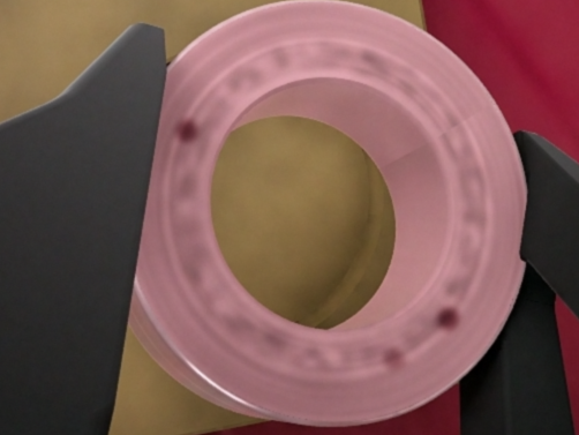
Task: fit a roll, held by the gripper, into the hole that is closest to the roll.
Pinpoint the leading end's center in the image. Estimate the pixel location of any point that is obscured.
x=290, y=223

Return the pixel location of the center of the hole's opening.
x=233, y=196

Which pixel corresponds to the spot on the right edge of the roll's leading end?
x=466, y=224

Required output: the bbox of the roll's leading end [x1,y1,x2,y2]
[101, 42, 465, 419]

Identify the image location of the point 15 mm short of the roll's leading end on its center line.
x=329, y=204

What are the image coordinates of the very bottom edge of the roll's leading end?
x=300, y=420

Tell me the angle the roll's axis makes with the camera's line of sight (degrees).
16 degrees

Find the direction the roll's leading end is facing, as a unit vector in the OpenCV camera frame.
[-0.24, 0.25, 0.94]

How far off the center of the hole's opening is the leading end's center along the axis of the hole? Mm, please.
Can't tell exactly when looking along the axis: roughly 22 to 39 mm. A look from the side would settle it.

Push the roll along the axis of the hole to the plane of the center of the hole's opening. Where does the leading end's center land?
x=257, y=208

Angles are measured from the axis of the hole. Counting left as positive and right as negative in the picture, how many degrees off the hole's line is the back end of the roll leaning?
-7°

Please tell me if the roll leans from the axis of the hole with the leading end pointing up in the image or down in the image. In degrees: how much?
Down, 10 degrees

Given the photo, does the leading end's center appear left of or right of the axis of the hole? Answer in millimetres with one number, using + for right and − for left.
3

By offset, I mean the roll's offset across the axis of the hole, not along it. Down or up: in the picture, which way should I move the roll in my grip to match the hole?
up

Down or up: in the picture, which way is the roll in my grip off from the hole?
down
